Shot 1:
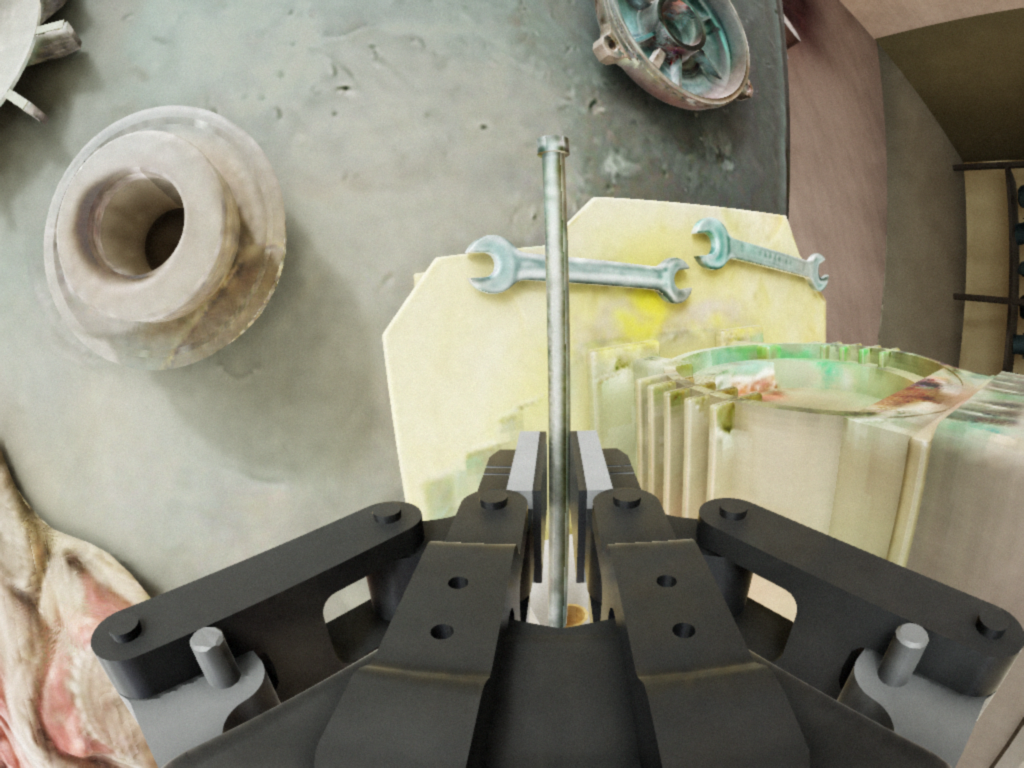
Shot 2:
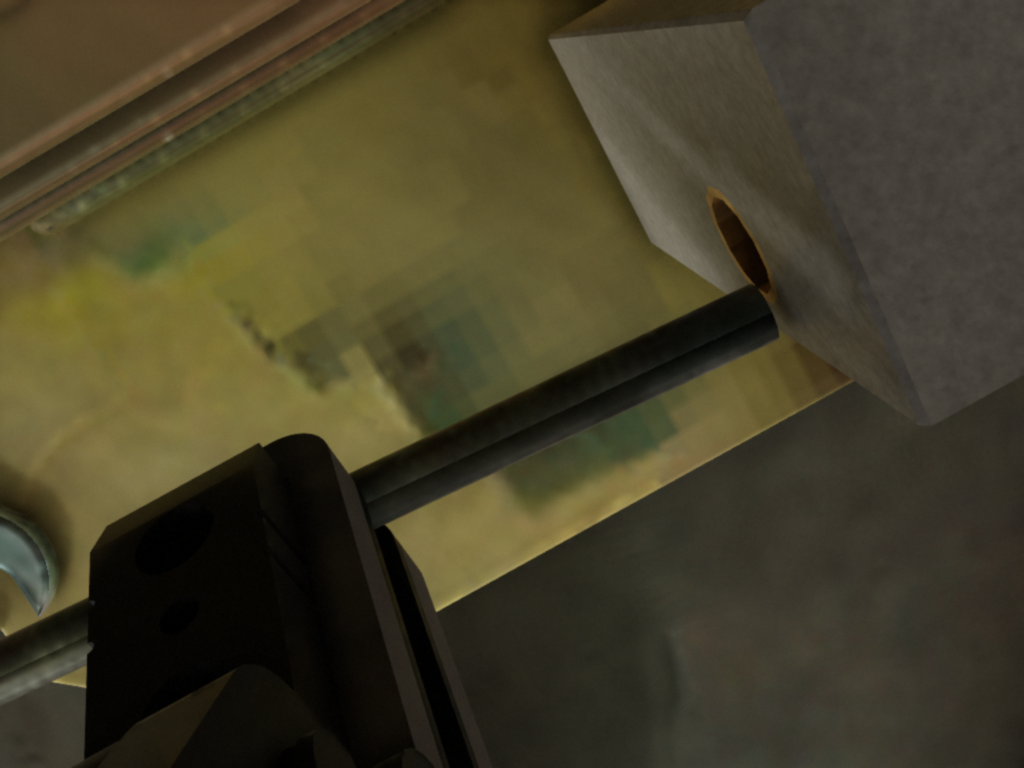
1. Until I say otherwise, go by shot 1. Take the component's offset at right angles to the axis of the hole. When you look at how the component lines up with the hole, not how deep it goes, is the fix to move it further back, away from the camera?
Yes
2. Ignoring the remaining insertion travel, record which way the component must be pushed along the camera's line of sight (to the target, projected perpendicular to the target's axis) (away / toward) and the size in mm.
Away, 6 mm
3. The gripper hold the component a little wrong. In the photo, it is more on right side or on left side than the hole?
Left side
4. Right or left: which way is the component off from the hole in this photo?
It's off to the left.
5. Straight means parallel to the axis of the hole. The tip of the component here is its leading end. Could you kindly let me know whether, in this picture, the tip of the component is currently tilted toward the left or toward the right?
The tip is tilted toward the left.
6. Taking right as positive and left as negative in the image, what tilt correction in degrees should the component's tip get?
3.4°
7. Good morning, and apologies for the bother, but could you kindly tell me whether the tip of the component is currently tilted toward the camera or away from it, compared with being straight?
Toward
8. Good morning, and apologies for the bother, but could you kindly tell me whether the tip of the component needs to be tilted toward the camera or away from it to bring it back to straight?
Away
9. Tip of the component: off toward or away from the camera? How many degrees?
Toward, 2.5°
